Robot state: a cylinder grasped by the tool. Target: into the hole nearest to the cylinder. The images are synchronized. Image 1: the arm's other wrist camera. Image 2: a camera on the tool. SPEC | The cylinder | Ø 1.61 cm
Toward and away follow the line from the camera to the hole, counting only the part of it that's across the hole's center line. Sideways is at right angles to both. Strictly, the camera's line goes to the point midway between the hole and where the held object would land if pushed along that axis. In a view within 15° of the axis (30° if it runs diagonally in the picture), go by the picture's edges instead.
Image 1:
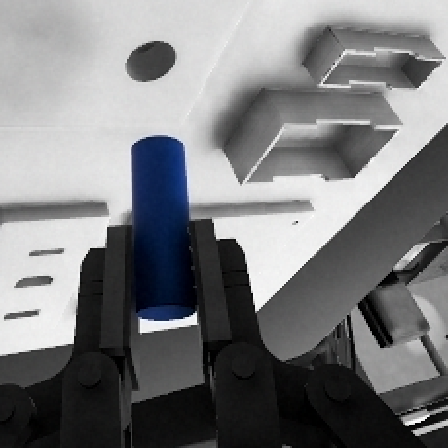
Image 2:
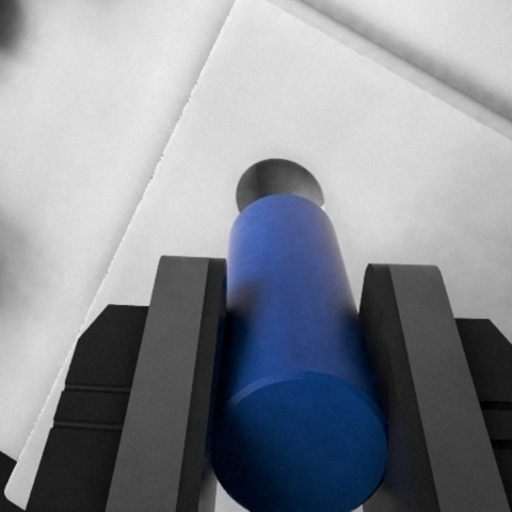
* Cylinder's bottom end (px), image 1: [157, 148]
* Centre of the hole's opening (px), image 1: [150, 62]
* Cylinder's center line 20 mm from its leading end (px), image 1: [160, 210]
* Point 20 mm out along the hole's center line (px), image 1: [170, 108]
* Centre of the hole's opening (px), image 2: [279, 201]
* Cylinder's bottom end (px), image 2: [282, 244]
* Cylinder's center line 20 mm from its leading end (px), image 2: [287, 304]
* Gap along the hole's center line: 28 mm
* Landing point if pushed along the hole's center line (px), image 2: [318, 175]
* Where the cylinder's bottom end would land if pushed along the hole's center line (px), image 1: [131, 82]

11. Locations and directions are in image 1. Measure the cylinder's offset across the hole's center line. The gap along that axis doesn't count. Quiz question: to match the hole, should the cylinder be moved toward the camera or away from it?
Toward it

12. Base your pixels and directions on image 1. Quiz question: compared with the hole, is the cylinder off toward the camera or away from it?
Away from it

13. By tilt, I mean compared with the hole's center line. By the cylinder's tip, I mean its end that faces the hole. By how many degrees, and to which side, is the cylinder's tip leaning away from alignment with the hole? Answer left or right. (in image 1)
16 degrees, right

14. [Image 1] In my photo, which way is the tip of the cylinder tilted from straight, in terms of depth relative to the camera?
Toward the camera
